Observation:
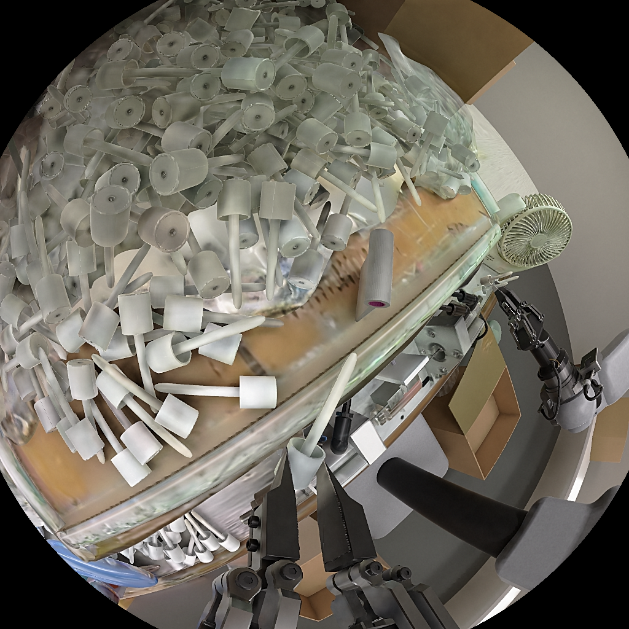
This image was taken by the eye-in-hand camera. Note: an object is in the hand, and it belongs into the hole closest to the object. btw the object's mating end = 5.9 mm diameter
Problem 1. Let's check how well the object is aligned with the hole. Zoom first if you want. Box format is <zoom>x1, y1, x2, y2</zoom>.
<zoom>280, 240, 490, 450</zoom>
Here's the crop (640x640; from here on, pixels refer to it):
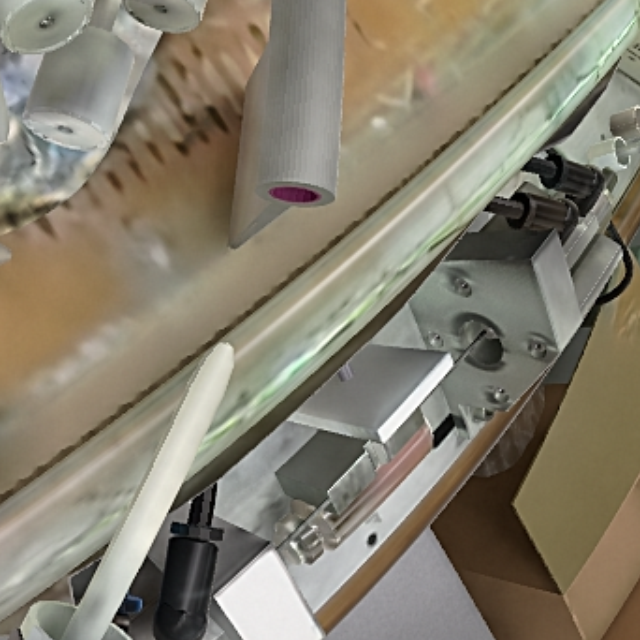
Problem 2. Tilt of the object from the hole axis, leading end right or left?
Right
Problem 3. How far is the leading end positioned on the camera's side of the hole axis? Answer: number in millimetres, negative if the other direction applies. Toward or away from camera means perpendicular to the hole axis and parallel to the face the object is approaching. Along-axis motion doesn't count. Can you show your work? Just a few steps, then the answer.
Leading end at x=227, y=342, hole at x=294, y=194
Gap along the axis ≈ 27.9 mm
Pushed straight in, it lands at x=249, y=170
Its miss has a component of 19.4 px toward the camera
Scale that way ≈ 1.85 px/mm
Offset = 19.4 / 1.85 = 10.5 mm
=> 10.5
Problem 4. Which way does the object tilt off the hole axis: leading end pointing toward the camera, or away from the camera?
Toward
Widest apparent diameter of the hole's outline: 45 px
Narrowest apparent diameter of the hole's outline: 14 px
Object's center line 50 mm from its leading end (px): x=92, y=618
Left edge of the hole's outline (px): x=272, y=192
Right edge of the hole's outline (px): x=317, y=197
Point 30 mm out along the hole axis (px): x=274, y=367
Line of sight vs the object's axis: 90°
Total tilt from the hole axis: 17°
